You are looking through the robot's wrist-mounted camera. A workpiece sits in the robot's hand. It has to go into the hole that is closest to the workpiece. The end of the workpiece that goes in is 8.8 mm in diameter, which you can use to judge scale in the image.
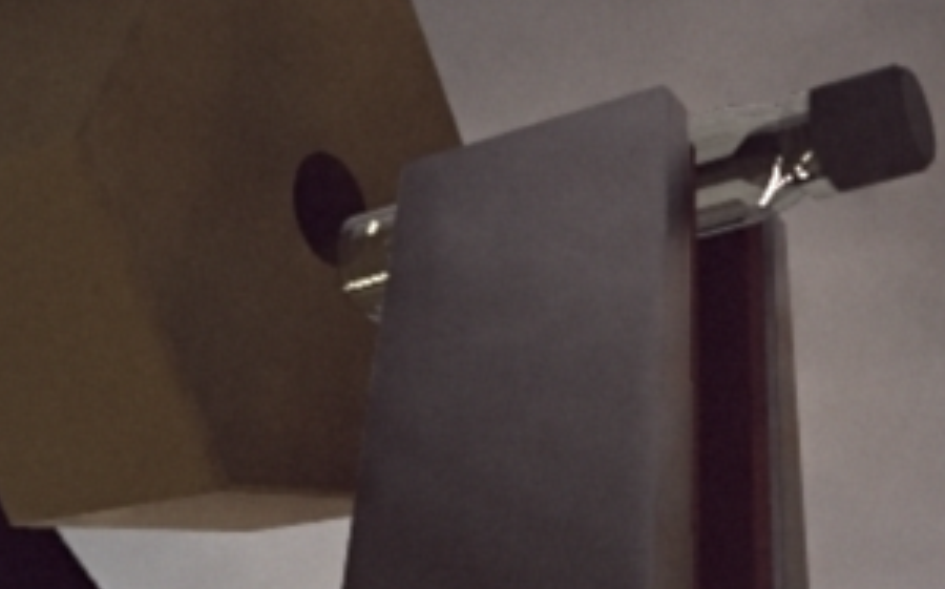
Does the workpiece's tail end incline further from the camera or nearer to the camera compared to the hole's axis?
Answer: Further
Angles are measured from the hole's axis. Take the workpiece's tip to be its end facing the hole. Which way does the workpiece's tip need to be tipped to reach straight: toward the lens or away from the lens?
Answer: Away from the lens, by 2°.
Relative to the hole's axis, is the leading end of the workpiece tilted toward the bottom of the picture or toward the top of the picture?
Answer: Down
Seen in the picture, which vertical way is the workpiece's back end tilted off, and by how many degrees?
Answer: Up, 2°
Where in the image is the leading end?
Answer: (364, 270)
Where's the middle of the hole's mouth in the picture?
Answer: (331, 209)
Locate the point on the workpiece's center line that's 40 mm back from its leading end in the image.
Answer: (819, 142)
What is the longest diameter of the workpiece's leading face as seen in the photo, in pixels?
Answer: 108 px
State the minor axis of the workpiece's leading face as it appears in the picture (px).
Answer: 59 px
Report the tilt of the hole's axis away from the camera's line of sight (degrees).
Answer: 54°
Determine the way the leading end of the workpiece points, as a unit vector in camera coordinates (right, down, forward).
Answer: [-0.88, 0.23, 0.41]
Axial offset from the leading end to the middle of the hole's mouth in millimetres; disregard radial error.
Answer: 2 mm
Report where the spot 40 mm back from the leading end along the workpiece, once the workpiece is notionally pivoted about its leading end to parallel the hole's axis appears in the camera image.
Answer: (819, 167)
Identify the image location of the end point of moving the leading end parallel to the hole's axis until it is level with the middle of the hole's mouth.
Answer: (343, 275)
